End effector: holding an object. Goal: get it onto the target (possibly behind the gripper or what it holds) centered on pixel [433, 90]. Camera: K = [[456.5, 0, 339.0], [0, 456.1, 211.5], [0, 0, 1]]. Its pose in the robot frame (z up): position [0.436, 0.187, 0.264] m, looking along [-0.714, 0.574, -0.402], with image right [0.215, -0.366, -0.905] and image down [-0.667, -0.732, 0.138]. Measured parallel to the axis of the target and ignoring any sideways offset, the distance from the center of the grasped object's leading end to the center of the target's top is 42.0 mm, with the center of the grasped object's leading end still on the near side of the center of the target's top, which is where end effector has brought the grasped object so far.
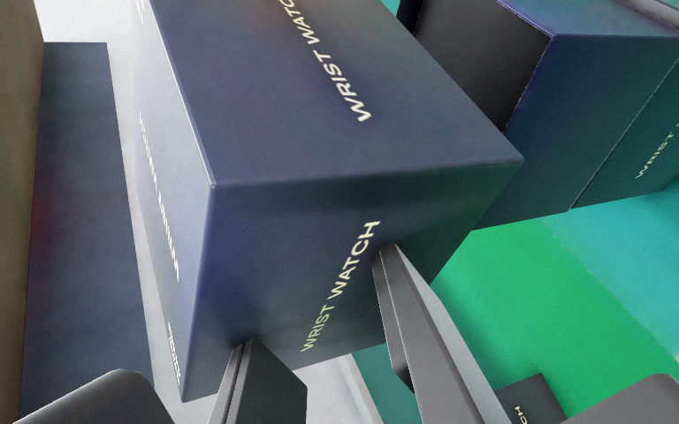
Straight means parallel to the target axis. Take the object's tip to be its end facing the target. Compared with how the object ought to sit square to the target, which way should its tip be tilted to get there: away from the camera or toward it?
Toward it
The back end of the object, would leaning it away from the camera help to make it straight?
Yes
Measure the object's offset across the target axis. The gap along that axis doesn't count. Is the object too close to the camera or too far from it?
Too close
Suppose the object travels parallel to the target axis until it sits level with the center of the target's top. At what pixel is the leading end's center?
x=467, y=157
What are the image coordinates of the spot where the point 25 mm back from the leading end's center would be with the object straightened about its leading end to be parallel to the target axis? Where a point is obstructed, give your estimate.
x=308, y=175
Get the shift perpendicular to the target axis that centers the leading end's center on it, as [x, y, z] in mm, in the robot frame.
[8.2, 33.4, 0.0]
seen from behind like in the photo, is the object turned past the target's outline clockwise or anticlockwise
clockwise
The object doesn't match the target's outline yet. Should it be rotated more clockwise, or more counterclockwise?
It should be rotated more counterclockwise.
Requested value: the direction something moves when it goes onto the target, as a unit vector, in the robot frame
[0.00, 0.00, -1.00]
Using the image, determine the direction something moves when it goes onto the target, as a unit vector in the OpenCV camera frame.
[0.91, -0.14, 0.40]
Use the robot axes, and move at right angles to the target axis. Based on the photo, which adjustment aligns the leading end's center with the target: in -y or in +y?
+y
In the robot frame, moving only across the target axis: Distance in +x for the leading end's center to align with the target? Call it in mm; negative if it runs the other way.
8.2
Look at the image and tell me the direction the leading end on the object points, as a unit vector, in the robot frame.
[-0.08, 0.03, -1.00]
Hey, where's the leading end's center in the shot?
x=373, y=168
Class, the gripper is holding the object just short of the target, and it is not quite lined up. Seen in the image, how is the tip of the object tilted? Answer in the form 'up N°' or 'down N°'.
down 2.1°
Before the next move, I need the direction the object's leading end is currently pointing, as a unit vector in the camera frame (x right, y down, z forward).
[0.87, -0.11, 0.47]
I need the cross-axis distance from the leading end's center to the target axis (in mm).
34.4 mm
